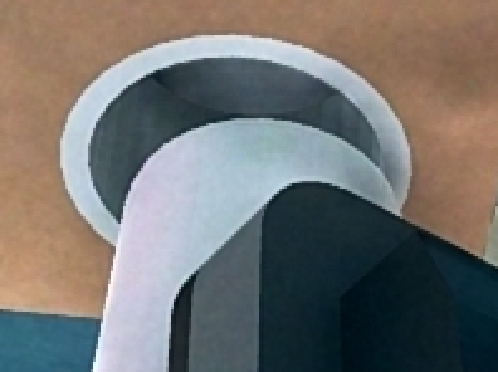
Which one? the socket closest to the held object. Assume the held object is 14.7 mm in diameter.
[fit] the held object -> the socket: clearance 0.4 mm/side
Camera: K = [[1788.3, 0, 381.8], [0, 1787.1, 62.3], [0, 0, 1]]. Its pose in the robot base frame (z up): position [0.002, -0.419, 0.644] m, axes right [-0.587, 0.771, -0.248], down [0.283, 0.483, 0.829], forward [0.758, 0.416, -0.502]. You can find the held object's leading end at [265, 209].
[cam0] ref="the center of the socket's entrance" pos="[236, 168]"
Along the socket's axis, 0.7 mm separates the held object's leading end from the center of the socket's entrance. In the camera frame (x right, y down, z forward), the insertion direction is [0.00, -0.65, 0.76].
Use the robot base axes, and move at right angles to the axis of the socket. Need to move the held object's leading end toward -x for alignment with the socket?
Yes
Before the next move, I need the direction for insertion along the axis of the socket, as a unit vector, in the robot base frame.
[0.39, 0.00, -0.92]
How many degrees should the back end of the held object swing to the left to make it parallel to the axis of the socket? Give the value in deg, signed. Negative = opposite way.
-1
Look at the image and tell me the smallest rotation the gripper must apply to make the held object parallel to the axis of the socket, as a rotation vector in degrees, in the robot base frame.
[-1, 0, -1]
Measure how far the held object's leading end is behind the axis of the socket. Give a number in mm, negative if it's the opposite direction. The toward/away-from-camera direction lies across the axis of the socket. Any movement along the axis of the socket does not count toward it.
+2.2
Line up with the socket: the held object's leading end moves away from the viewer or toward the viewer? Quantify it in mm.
Toward, 2.2 mm
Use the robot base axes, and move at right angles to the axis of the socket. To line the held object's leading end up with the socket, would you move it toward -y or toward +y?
-y
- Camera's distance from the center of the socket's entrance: 9.5 cm
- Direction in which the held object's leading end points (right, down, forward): [0.03, -0.65, 0.76]
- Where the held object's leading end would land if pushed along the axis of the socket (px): [266, 200]
